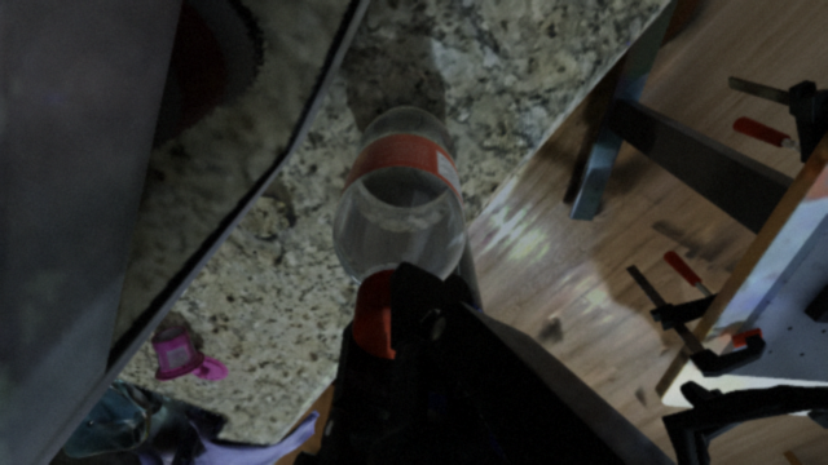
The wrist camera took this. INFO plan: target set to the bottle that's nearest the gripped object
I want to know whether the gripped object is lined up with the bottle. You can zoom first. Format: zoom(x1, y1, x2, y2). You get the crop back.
zoom(320, 200, 480, 360)
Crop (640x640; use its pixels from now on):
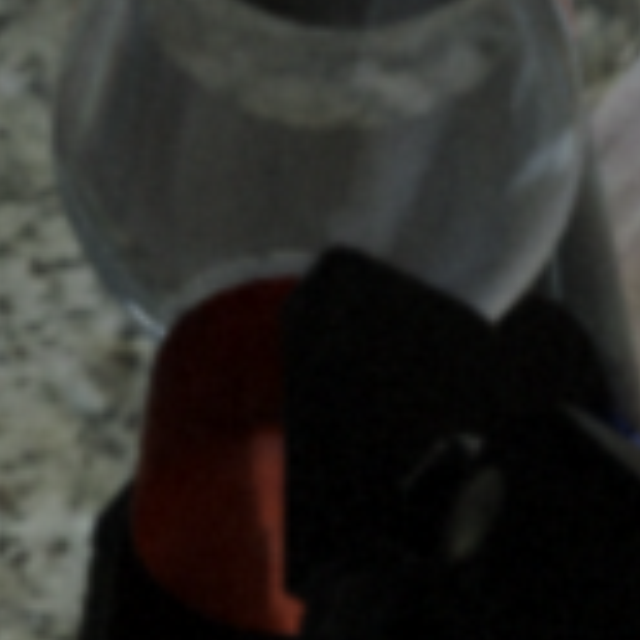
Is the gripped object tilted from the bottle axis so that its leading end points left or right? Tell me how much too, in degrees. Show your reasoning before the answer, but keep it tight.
Leading end at [296, 389]
10 mm back along its center line: [293, 461]
If it were straight, that would be at [290, 459]
The difference has a component of 3.5 px right
At about 10.36 px/mm, that's 3.5 / 10.36 = 0.3 mm
Its back end leans asin(0.3 / 10) = 2° that way, so its leading end points left
So: left, 2 degrees
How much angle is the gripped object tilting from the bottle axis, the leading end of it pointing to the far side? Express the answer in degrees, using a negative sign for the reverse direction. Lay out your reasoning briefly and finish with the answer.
If it were straight, the gripped object would be seen about 42° from end-on
It's seen about 43° from end-on
Its back end leans 43 - 42 = 1° to the far side, so its leading end points to the near side
So: -1
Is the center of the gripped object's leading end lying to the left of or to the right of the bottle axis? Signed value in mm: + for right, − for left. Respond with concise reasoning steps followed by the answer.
Leading end at [296, 389], bottle at [294, 390]
Gap along the axis ≈ 2.2 mm
Pushed straight on, it lands at [298, 375]
Its miss has a component of 2.4 px right
Scale that way ≈ 9.65 px/mm
Offset = 2.4 / 9.65 = 0.2 mm
So: 0.2
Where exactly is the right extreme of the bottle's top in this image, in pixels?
[452, 404]
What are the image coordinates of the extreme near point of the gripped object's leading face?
[308, 274]
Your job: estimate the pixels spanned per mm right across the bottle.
9.6
